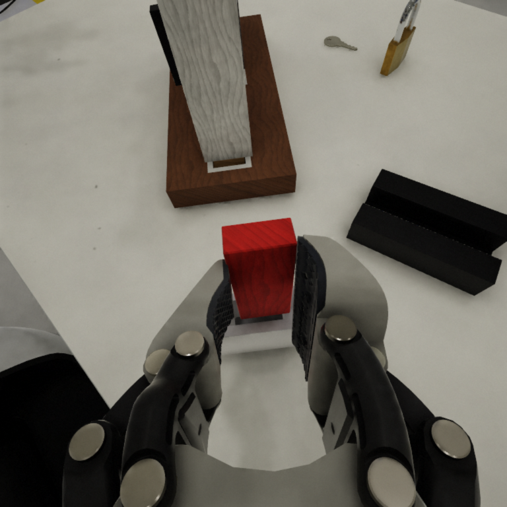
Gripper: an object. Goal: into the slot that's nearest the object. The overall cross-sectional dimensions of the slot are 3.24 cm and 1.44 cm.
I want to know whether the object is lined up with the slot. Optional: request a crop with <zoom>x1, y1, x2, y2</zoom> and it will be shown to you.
<zoom>180, 220, 330, 370</zoom>
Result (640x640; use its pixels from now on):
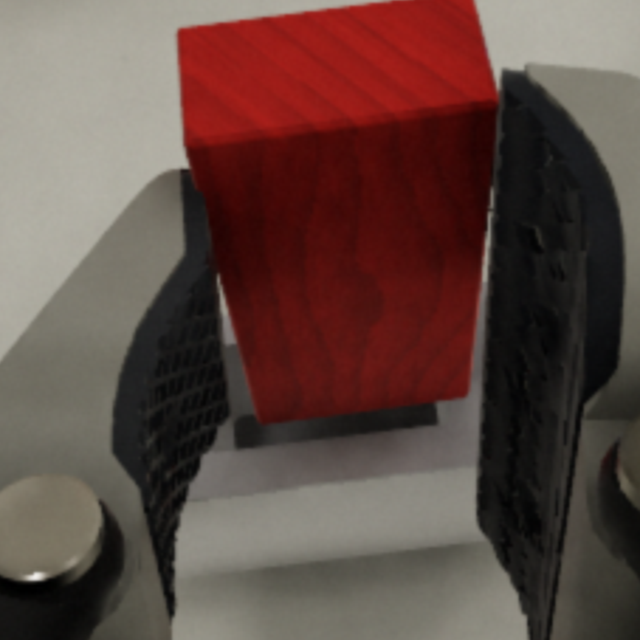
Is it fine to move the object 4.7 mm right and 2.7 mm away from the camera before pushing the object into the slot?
No. That move goes the wrong way. Swing the object's top 10° toward the camera, pivoting on its leading end. Shift the object 4.7 mm left and 2.7 mm away from the camera. Then guide it straight in.
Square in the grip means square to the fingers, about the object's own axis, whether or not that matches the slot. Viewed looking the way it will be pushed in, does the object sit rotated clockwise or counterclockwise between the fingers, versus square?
counterclockwise
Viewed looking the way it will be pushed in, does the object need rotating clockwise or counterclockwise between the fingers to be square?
clockwise
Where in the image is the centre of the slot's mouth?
x=323, y=384
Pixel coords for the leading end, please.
x=361, y=395
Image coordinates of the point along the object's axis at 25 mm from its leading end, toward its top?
x=353, y=301
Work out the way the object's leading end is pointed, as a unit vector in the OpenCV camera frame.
[0.07, 0.60, 0.80]
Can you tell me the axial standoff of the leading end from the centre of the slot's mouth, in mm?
0.9 mm
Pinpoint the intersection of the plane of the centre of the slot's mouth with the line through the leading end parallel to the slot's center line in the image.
x=362, y=397
